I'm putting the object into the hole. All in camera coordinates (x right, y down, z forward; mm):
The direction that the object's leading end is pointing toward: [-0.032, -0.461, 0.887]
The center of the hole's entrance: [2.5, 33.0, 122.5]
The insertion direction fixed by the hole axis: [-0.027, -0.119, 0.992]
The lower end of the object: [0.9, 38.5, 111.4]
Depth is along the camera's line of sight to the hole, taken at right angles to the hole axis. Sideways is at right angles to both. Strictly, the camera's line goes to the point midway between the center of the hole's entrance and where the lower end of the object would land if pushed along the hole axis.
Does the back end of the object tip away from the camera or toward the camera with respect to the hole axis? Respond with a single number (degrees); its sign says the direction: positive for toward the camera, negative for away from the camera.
-21
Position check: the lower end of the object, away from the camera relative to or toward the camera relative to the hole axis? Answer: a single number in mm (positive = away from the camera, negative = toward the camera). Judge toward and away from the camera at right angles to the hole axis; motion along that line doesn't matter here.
+3.9
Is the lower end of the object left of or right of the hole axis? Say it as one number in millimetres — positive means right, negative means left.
-2.2
